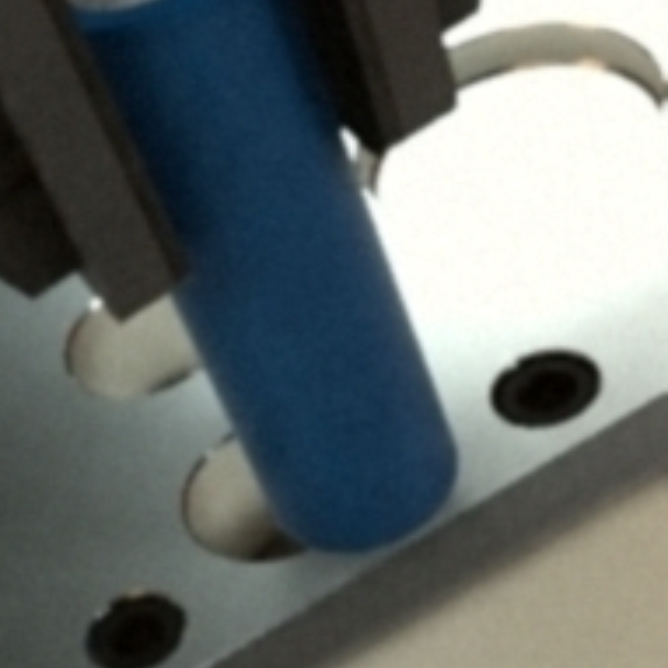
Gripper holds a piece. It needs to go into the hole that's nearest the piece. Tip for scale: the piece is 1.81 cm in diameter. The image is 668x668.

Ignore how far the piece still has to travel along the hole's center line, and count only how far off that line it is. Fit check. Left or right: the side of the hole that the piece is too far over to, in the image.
Right
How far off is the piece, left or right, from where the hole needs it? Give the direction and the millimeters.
7.8 mm right
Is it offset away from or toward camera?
Toward
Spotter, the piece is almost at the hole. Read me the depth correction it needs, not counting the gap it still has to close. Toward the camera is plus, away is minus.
-5.9 mm
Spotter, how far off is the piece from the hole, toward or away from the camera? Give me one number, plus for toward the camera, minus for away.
+5.9 mm
